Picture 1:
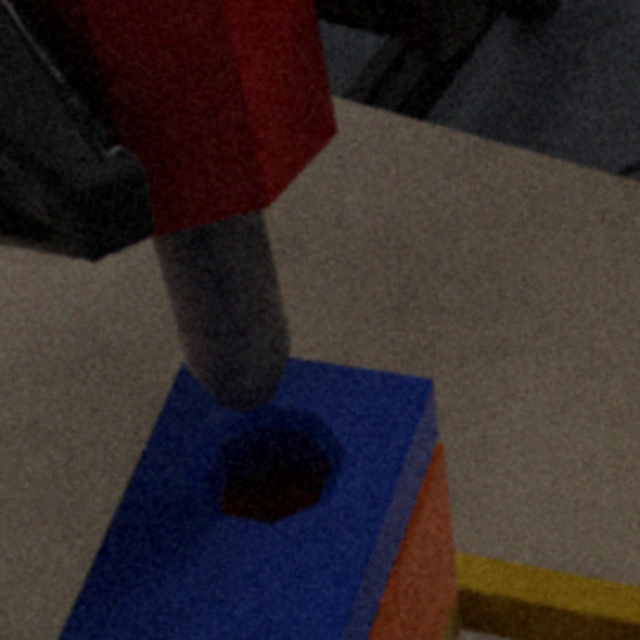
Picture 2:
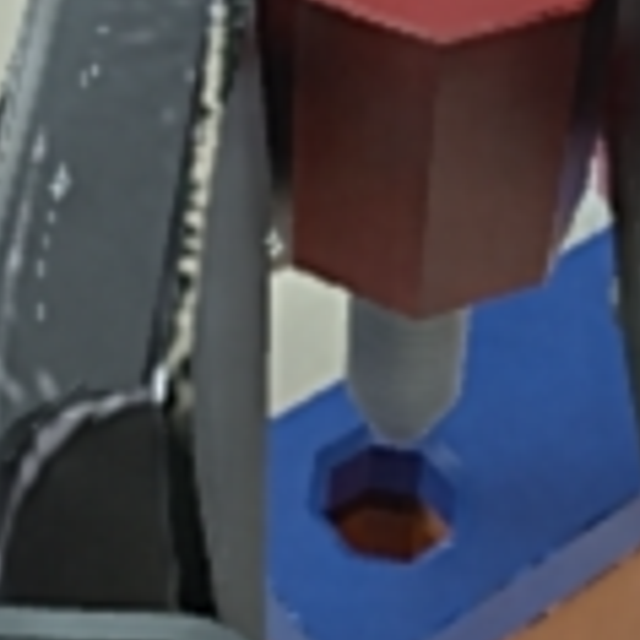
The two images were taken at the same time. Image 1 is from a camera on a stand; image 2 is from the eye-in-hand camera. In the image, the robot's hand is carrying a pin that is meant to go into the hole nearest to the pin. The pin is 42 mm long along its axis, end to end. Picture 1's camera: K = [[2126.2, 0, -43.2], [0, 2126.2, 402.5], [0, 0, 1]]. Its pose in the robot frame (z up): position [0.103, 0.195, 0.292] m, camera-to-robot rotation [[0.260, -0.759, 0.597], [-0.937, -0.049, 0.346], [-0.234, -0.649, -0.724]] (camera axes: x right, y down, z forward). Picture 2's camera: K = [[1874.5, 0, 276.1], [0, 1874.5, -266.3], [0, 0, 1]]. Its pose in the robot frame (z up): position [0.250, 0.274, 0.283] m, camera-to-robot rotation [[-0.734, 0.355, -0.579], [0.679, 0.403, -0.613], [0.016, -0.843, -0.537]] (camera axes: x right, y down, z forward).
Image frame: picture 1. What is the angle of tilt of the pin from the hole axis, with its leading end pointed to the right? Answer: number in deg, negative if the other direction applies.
2
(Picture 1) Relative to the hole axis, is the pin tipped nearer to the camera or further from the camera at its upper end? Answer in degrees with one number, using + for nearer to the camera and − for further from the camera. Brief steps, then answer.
Leading end at [247, 391]
30 mm back along its center line: [157, 23]
If it were straight, that would be at [175, 41]
The difference has a component of 22.6 px further from the camera
At about 11.16 px/mm, that's 22.6 / 11.16 = 2.0 mm
Its upper end leans asin(2.0 / 30) = 4° that way, so its leading end points nearer to the camera
Final answer: -4
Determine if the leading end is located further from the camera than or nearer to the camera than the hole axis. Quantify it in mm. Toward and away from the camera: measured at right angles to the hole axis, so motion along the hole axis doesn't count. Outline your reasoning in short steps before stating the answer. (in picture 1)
Picture 1: leading end at [247, 391], hole at [265, 463]
Picture 2: leading end at [399, 414], hole at [390, 492]
Let g be the gap along the axis, d the offset away from picture 1's camera, and s the offset to the right in picture 1
s ≈ -0.2 mm
In picture 1 it looks 4.9 mm out along the axis: 0.64 g + 0.77 d = 4.9
In picture 2 it looks 4.4 mm out along the axis: 0.58 g - 0.76 d + 0.3 s = 4.4
Solving: g = 7.7 mm, d = 0.0 mm
Final answer: 0.0 mm
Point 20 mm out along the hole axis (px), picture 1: [224, 261]
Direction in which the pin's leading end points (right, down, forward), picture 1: [0.26, 0.69, 0.67]
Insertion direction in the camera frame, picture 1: [0.23, 0.65, 0.72]
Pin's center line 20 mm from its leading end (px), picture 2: [416, 200]
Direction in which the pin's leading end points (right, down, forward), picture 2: [-0.01, 0.80, 0.60]
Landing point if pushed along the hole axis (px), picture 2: [393, 494]
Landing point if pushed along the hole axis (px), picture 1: [263, 464]
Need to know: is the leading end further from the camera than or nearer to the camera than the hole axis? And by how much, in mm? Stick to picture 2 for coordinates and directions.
0.1 mm nearer
